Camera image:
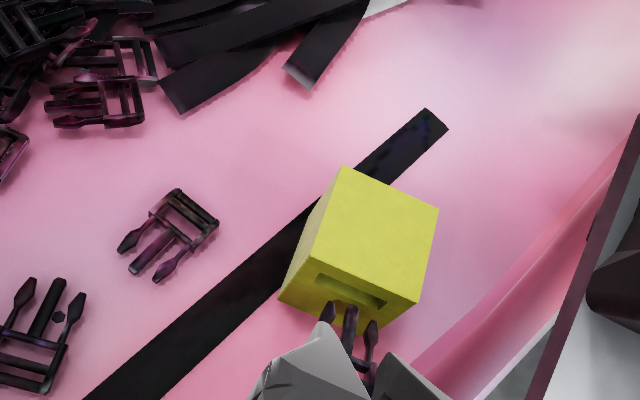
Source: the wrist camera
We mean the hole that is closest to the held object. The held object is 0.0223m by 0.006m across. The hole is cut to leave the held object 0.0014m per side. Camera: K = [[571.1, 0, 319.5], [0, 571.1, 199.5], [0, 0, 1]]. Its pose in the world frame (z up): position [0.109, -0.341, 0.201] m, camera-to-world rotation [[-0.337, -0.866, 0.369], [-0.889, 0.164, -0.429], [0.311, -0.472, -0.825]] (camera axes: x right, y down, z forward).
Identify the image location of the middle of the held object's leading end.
[352, 307]

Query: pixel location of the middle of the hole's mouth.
[349, 291]

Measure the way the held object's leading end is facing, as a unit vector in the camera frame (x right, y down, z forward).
[0.18, -0.61, 0.77]

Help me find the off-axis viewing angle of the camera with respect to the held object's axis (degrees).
49°

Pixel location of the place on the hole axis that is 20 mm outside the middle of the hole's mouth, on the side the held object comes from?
[333, 346]

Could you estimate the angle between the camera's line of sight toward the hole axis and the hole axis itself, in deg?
64°

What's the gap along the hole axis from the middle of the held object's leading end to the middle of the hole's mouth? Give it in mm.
1 mm

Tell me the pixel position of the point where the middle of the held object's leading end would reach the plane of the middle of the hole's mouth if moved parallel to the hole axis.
[353, 304]

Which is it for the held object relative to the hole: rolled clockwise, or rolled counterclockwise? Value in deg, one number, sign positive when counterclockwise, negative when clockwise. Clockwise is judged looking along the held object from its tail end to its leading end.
-1

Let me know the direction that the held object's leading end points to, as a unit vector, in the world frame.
[0.75, -0.59, -0.29]

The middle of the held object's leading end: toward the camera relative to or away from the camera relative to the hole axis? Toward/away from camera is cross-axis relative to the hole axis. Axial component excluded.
Away

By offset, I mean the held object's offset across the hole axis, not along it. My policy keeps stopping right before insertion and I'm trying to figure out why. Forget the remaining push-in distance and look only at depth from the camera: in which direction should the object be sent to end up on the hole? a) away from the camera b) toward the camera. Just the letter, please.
b

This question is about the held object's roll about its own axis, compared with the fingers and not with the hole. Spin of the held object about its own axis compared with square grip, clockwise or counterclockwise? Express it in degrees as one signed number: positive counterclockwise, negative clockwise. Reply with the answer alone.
0

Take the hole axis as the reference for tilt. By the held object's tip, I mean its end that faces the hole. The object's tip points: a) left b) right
a

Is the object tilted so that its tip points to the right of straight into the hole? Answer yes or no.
no

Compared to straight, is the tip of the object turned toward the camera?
No

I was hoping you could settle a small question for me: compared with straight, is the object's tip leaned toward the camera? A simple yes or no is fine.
No

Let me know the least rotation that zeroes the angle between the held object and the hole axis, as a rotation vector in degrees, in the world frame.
[-10, -13, 0]
